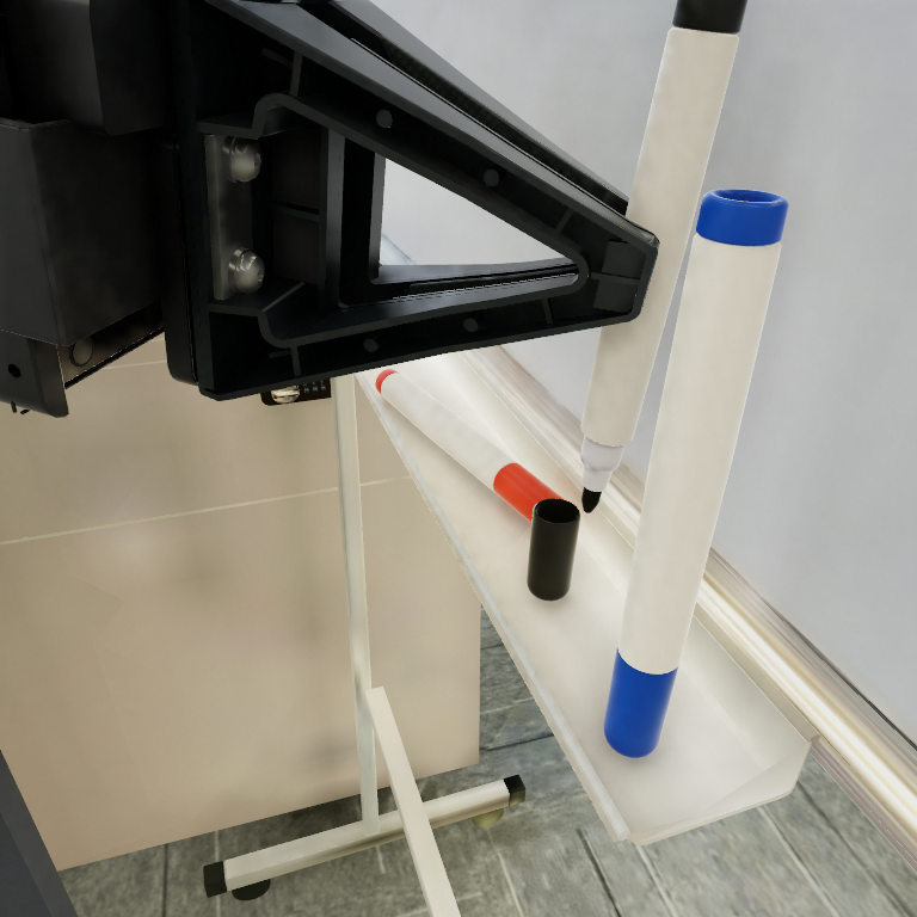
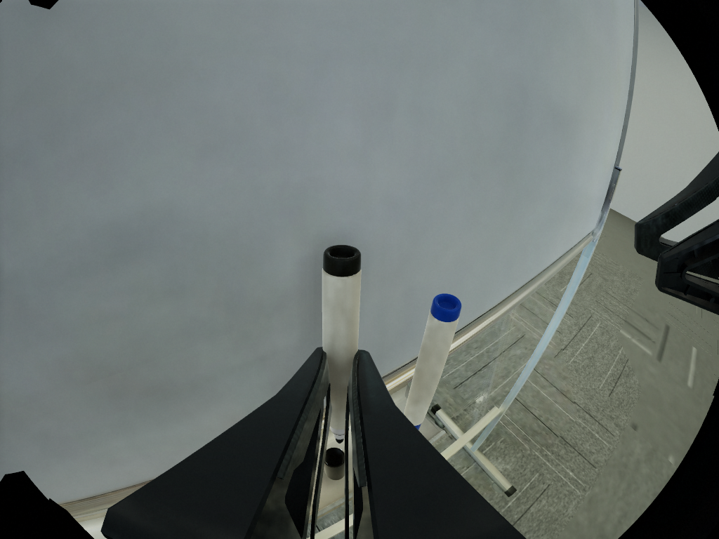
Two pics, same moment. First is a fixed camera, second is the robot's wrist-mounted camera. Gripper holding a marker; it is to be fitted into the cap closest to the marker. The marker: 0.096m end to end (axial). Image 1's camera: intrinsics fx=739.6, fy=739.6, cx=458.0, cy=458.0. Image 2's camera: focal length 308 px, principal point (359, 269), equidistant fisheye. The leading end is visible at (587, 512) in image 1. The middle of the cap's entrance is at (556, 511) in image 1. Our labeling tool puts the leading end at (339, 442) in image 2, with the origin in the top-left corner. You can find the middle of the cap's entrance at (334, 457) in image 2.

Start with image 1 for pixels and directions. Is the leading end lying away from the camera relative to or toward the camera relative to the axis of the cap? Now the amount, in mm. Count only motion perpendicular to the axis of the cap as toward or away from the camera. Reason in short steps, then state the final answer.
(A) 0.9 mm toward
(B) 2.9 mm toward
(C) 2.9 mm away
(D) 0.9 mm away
Image 1: leading end at (587, 512), cap at (556, 511)
Image 2: leading end at (339, 442), cap at (334, 457)
Let g be the gap along the axis, d the offset away from image 1's camera, and s the offset to the right in image 1
s ≈ 6.6 mm
In image 1 it looks 0.4 mm out along the axis: 0.83 g + 0.56 d - 0.01 s = 0.4
In image 2 it looks 3.1 mm across the axis (right is positive): -1.0 d + 0.03 s = 3.1
Solving: g = 2.5 mm, d = -2.9 mm
Answer: B
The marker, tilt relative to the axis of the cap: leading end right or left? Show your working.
Leading end at (587, 512)
50 mm back along its center line: (641, 291)
If it were straight, that would be at (612, 286)
The difference has a component of 28.5 px right
At about 5.62 px/mm, that's 28.5 / 5.62 = 5.1 mm
Its top leans asin(5.1 / 50) = 6° that way, so its leading end points left
Answer: Left
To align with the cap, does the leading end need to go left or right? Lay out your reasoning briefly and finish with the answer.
Leading end at (587, 512), cap at (556, 511)
Gap along the axis ≈ 2.6 mm
Pushed straight in, it lands at (586, 521)
Its miss has a component of 30.2 px right
Scale that way ≈ 4.58 px/mm
Offset = 30.2 / 4.58 = 6.6 mm
Answer: Left
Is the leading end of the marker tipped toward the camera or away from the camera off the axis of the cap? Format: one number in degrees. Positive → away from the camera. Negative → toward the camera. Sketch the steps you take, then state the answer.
If it were straight, the marker would be seen about 56° from end-on
It's seen about 55° from end-on
Its top leans 56 - 55 = 1° toward the camera, so its leading end points away from the camera
Answer: 1
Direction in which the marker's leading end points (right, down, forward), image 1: [-0.10, 0.84, 0.54]
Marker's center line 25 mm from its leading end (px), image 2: (339, 413)
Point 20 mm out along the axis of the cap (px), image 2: (332, 440)
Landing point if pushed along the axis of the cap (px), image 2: (339, 444)
